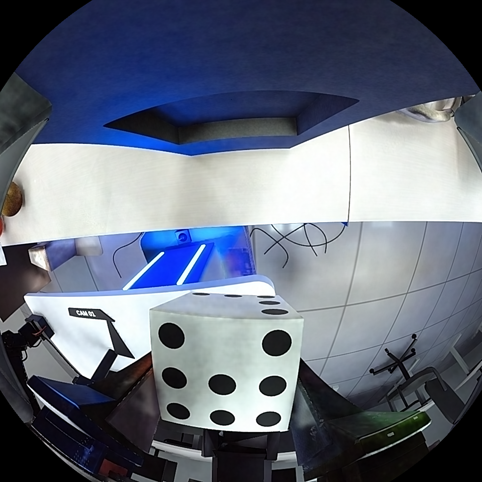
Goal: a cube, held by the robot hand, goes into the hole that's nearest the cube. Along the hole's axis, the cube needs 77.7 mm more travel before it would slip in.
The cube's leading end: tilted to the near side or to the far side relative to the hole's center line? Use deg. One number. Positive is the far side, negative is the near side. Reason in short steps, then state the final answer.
If it were straight, the cube would be seen about 128° from end-on
It's seen about 101° from end-on
Its rear end leans 128 - 101 = 27° to the near side, so its leading end points to the far side
Answer: +27
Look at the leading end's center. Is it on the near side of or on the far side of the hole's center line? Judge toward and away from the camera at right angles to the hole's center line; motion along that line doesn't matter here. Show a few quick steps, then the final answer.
Leading end at (230, 301), hole at (233, 124)
Gap along the axis ≈ 77.7 mm
Pushed straight in, it lands at (212, 128)
Its miss has a component of 1.9 px to the far side
Scale that way ≈ 0.57 px/mm
Offset = 1.9 / 0.57 = 3.3 mm
Answer: Far side
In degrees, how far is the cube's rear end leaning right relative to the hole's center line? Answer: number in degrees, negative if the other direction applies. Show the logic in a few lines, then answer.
Leading end at (230, 301)
50 mm back along its center line: (228, 386)
If it were straight, that would be at (238, 359)
The difference has a component of 11.0 px left
At about 1.68 px/mm, that's 11.0 / 1.68 = 6.5 mm
Its rear end leans asin(6.5 / 50) = 7° that way, so its leading end points right
Answer: -7
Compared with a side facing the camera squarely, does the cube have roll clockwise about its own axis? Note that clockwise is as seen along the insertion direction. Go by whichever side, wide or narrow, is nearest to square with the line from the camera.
No
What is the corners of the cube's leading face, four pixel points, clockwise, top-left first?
(147, 307), (190, 290), (279, 294), (305, 317)
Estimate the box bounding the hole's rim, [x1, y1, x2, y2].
[99, 100, 362, 145]
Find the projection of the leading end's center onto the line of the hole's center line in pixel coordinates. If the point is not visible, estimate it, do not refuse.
(247, 304)
